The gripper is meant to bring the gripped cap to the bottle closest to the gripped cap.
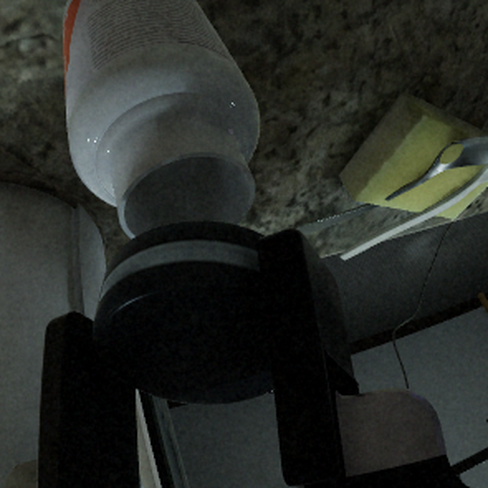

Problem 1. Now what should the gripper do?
Swing the gripped cap's tail end 14.8 degrees right and 14.0 degrees away from the camera, pivoting on its leading end. Move the gripped cap 2.7 mm right and 1.6 mm towards the camera. Then guide it straight on.

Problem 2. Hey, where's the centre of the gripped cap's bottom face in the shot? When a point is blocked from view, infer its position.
(204, 297)

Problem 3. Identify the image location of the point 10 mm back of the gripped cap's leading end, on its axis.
(202, 337)

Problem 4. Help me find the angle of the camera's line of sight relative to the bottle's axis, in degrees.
49.3

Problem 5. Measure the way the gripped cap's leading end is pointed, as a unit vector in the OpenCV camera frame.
[0.02, -0.68, 0.73]

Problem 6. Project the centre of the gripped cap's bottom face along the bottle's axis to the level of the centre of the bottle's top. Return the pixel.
(178, 214)
